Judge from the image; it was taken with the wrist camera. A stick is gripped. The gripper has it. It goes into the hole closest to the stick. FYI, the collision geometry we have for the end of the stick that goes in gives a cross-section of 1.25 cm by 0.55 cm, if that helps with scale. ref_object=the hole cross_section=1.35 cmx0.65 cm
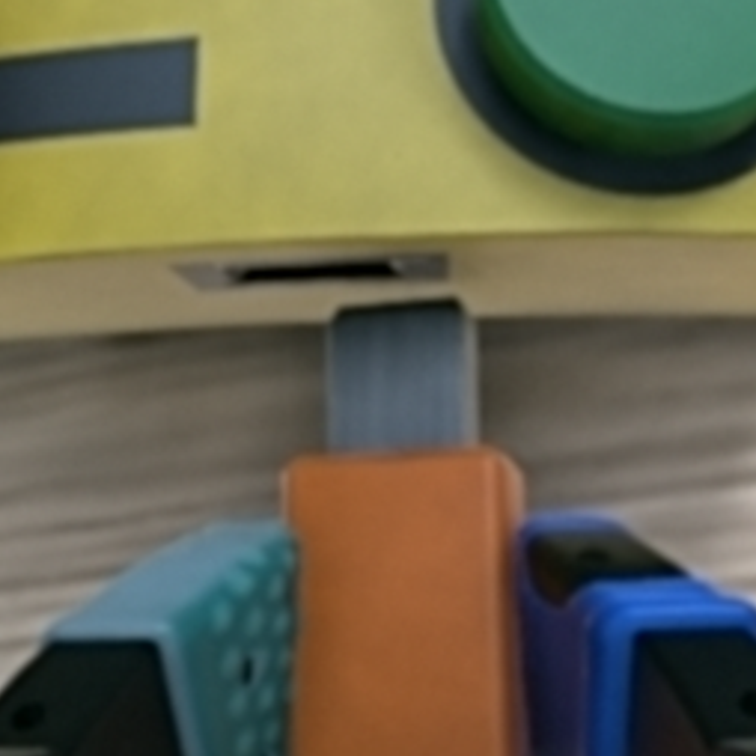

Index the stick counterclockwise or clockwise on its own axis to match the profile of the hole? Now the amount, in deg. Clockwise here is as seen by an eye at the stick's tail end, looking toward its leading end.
14° clockwise
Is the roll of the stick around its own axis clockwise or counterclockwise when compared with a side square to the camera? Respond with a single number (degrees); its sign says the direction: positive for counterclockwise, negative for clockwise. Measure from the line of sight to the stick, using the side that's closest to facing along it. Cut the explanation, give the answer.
16
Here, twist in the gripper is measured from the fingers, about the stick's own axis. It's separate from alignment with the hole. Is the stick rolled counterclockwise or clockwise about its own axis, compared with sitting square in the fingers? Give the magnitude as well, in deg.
12° counterclockwise
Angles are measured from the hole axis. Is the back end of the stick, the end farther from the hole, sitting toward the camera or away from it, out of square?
Toward the camera
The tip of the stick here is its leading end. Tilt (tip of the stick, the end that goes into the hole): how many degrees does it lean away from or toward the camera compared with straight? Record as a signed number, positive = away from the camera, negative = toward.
7°
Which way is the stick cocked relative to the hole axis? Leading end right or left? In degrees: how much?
1° right
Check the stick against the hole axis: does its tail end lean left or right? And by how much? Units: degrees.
1° left
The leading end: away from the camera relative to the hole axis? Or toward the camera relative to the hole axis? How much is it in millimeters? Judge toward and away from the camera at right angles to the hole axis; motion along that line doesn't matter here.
1.4 mm away
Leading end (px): [402, 305]
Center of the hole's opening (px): [314, 272]
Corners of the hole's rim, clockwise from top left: [226, 268], [394, 261], [398, 276], [240, 283]
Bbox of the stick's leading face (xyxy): [326, 291, 476, 318]
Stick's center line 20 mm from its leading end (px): [404, 524]
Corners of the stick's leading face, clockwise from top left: [326, 303], [462, 291], [476, 307], [346, 318]
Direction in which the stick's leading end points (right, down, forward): [-0.02, -1.00, 0.04]
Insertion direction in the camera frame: [-0.03, -1.00, -0.08]
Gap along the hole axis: 3.0 mm
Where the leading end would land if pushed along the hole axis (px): [401, 273]
